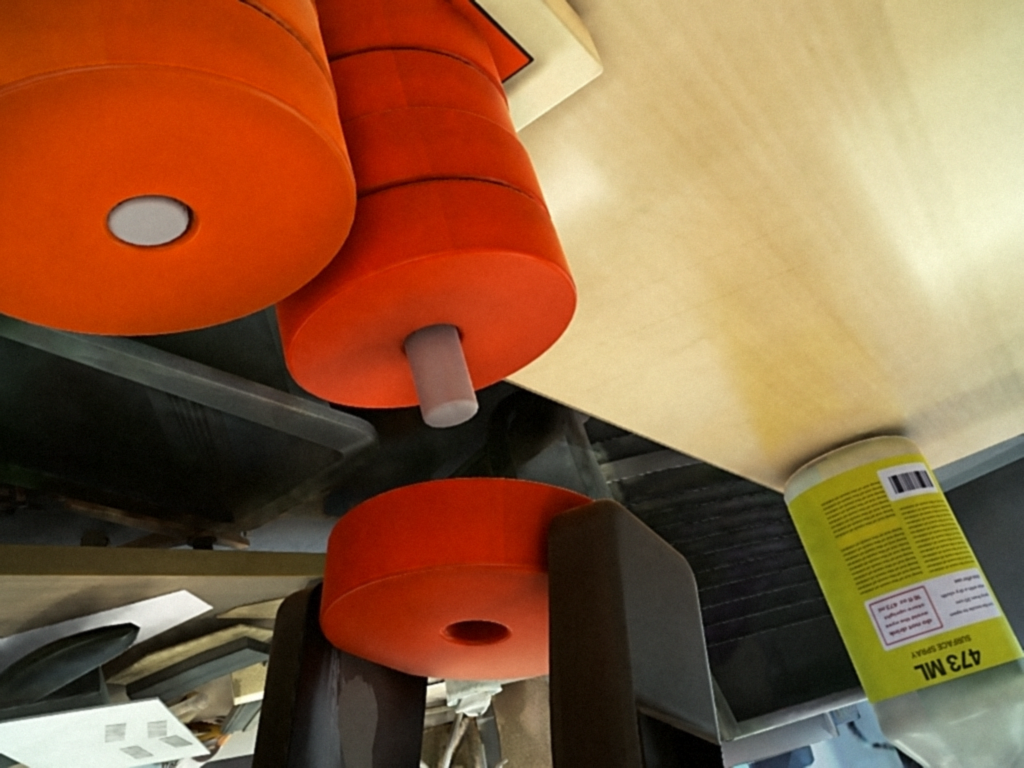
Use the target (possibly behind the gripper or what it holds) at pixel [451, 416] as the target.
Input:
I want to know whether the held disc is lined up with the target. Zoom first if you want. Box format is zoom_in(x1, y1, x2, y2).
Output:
zoom_in(260, 230, 690, 660)
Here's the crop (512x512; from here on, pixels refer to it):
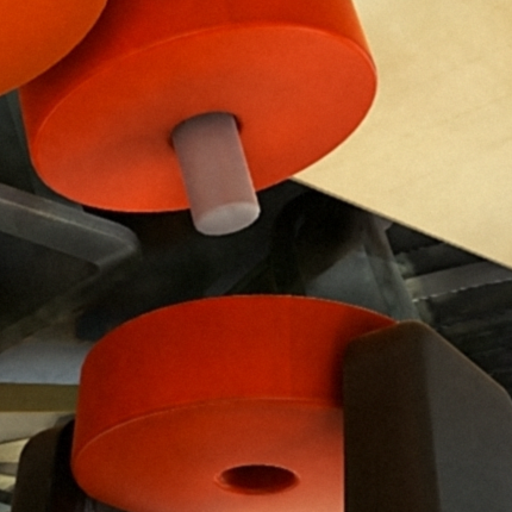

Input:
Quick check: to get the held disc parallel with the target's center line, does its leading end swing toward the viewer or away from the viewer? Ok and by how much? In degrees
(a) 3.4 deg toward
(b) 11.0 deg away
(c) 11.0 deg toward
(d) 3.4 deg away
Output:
c

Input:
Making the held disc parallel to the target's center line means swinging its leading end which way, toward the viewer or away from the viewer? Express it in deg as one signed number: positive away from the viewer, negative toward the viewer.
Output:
-11.0

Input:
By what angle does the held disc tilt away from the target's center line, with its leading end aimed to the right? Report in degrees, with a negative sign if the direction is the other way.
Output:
14.0

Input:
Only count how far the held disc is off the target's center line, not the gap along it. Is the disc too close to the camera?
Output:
No.

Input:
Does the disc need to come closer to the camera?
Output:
Yes.
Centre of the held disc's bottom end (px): (263, 381)
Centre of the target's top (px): (227, 221)
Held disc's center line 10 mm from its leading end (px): (262, 476)
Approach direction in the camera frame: [-0.27, -0.87, 0.41]
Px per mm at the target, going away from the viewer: 3.9
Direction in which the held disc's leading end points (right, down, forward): [-0.01, -0.82, 0.58]

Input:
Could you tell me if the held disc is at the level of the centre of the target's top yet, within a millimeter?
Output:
No
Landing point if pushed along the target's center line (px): (229, 254)
